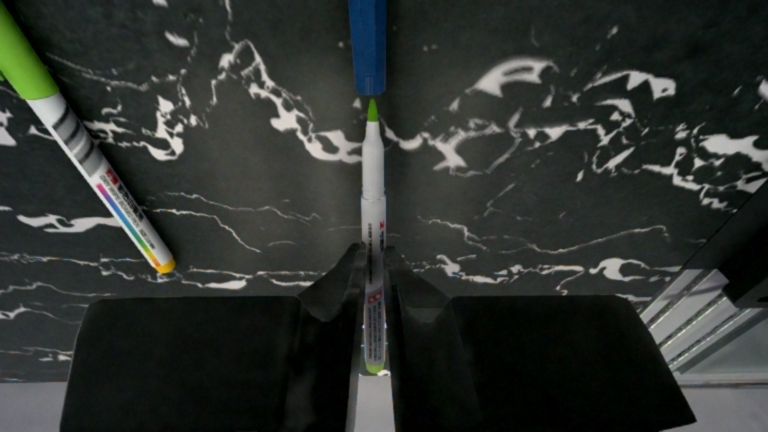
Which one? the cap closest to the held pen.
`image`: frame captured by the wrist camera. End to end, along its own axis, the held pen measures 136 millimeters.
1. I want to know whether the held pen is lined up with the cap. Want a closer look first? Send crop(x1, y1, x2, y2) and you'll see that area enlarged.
crop(320, 60, 430, 170)
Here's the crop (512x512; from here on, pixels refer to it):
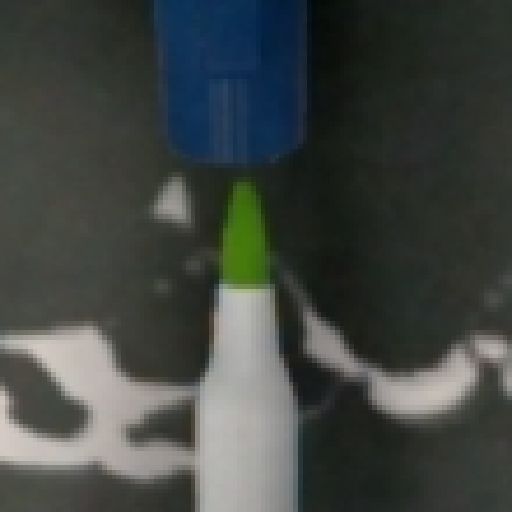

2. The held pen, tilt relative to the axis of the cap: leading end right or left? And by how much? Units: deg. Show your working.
Leading end at [244, 179]
20 mm back along its center line: [247, 438]
If it were straight, that would be at [252, 410]
The difference has a component of 6.1 px left
At about 12.09 px/mm, that's 6.1 / 12.09 = 0.5 mm
Its back end leans asin(0.5 / 20) = 1° that way, so its leading end points right
Answer: Right, 1°

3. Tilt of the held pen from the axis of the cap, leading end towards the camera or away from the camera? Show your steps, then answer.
Leading end at [244, 179]
20 mm back along its center line: [247, 438]
If it were straight, that would be at [252, 410]
The difference has a component of 36.4 px towards the camera
At about 6.5 px/mm, that's 36.4 / 6.5 = 5.6 mm
Its back end leans asin(5.6 / 20) = 16° that way, so its leading end points away from the camera
Answer: Away

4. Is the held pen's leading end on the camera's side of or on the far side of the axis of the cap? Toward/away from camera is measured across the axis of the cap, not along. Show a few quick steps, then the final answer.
Leading end at [244, 179], cap at [234, 136]
Gap along the axis ≈ 0.8 mm
Pushed straight in, it lands at [244, 169]
Its miss has a component of 33.5 px towards the camera
Scale that way ≈ 5.33 px/mm
Offset = 33.5 / 5.33 = 6.3 mm
Answer: Camera's side
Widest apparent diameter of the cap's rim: 119 px
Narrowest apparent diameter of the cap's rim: 48 px
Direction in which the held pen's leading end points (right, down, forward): [0.00, -0.89, -0.45]
